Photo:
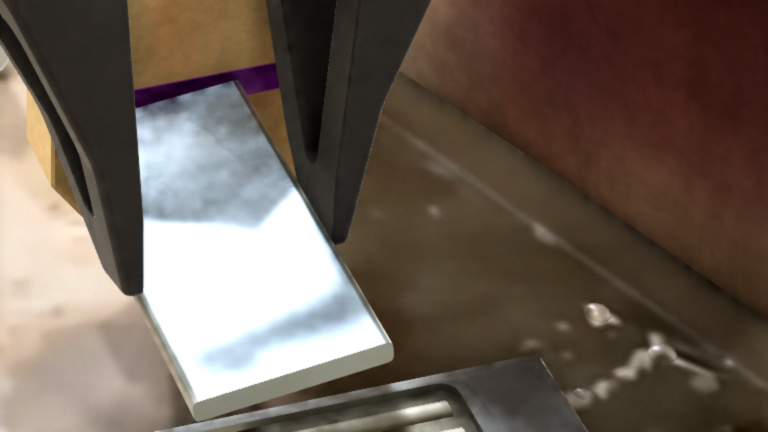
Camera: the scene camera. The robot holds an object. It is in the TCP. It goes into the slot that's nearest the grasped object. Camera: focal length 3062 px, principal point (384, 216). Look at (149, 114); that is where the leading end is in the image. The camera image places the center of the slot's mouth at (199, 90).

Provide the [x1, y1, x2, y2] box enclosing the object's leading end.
[56, 80, 241, 148]
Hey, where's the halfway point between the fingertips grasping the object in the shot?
(226, 257)
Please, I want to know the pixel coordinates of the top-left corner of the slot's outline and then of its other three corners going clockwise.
(103, 96), (293, 59), (292, 84), (103, 122)
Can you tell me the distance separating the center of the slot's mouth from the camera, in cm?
60.2 cm
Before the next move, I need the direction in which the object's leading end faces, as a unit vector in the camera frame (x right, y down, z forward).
[-0.37, -0.62, 0.69]
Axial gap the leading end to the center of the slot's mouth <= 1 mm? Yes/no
Yes
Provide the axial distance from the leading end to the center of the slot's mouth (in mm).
0.3
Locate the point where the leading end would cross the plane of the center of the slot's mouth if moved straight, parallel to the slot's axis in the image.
(148, 113)
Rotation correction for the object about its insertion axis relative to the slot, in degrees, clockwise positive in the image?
+6
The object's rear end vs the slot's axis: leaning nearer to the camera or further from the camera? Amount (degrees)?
1 deg nearer
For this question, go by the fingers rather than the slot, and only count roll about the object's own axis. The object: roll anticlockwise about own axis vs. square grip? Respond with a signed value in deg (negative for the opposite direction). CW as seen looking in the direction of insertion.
5
